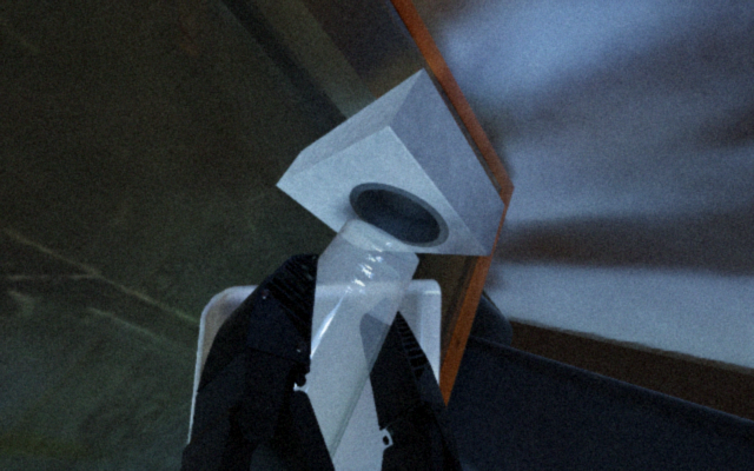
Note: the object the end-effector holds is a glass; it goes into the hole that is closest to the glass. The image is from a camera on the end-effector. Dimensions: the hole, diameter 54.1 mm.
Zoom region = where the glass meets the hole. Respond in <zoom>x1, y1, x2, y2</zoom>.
<zoom>200, 111, 560, 471</zoom>
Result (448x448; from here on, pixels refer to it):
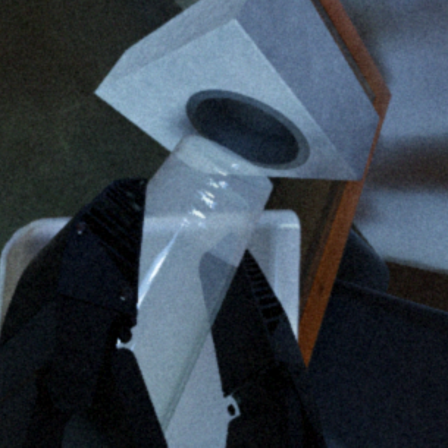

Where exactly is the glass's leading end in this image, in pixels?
(228, 161)

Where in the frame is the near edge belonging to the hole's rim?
(258, 107)

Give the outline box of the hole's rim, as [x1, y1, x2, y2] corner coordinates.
[194, 97, 299, 164]

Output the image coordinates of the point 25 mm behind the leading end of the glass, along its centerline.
(201, 206)

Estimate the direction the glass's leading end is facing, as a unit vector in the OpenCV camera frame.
[0.50, -0.84, 0.22]

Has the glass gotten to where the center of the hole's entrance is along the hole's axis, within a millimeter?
no

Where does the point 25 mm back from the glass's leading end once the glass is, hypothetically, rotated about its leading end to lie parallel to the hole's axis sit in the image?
(205, 207)

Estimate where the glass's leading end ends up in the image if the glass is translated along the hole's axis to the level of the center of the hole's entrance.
(240, 137)

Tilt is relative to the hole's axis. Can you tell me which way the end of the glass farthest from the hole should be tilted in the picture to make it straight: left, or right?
Right

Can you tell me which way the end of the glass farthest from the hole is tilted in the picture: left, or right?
Left

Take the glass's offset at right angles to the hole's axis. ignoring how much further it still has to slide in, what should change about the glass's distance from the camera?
make it closer

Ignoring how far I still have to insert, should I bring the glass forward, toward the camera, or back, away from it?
I should bring it forward.

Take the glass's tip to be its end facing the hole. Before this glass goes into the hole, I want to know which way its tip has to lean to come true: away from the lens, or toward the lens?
Away from the lens

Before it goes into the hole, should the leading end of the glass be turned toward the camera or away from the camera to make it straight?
away
